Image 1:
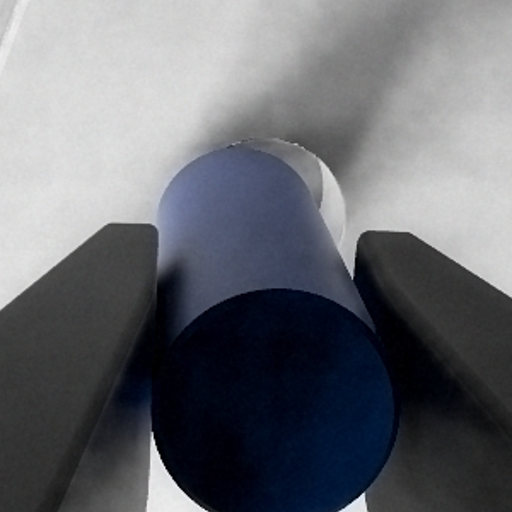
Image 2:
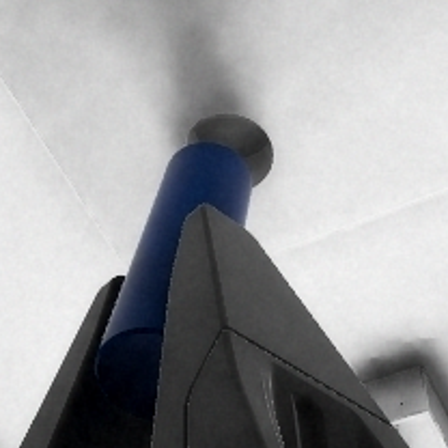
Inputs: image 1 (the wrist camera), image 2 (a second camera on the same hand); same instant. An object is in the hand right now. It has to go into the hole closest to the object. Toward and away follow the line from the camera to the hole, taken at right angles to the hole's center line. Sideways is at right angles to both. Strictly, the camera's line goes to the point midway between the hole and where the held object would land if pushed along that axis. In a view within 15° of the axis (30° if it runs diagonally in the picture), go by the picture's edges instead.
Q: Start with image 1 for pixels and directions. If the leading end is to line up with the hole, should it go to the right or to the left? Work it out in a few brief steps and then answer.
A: Leading end at [236, 226], hole at [263, 218]
Gap along the axis ≈ 6.4 mm
Pushed straight in, it lands at [231, 210]
Its miss has a component of 27.1 px to the left
Scale that way ≈ 9.67 px/mm
Offset = 27.1 / 9.67 = 2.8 mm
Answer: Right
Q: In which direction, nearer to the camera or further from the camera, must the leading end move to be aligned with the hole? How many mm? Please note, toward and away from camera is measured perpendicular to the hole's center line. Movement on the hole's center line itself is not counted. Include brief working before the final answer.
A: Image 1: leading end at [236, 226], hole at [263, 218]
Image 2: leading end at [209, 179], hole at [228, 154]
Let g be the gap along the axis, d the offset away from image 1's camera, and s the offset to the right in image 1
s ≈ -2.8 mm
In image 1 it looks -0.4 mm out along the axis: 0.27 g + 0.96 d + 0.03 s = -0.4
In image 2 it looks 5.1 mm out along the axis: 0.49 g + 0.17 d - 0.86 s = 5.1
Solving: g = 6.2 mm, d = -2.1 mm
Answer: Further, 2.1 mm
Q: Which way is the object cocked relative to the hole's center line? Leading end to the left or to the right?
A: Right
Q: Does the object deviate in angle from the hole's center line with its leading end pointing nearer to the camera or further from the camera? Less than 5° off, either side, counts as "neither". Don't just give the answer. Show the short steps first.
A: If it were straight, the object would be seen about 16° from end-on
It's seen about 14° from end-on
Its back end leans 16 - 14 = 2° nearer to the camera, so its leading end points further from the camera
Answer: neither
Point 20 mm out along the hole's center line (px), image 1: [288, 275]
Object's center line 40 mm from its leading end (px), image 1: [266, 364]
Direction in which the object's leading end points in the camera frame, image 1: [-0.04, -0.12, 0.99]
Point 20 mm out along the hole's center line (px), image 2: [217, 212]
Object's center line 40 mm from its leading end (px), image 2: [167, 330]
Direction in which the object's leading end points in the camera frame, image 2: [0.14, -0.43, 0.89]
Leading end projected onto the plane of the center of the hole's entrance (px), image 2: [212, 162]
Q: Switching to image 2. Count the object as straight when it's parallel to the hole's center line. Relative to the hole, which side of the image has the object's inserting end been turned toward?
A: Right
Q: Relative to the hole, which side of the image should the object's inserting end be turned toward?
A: Left
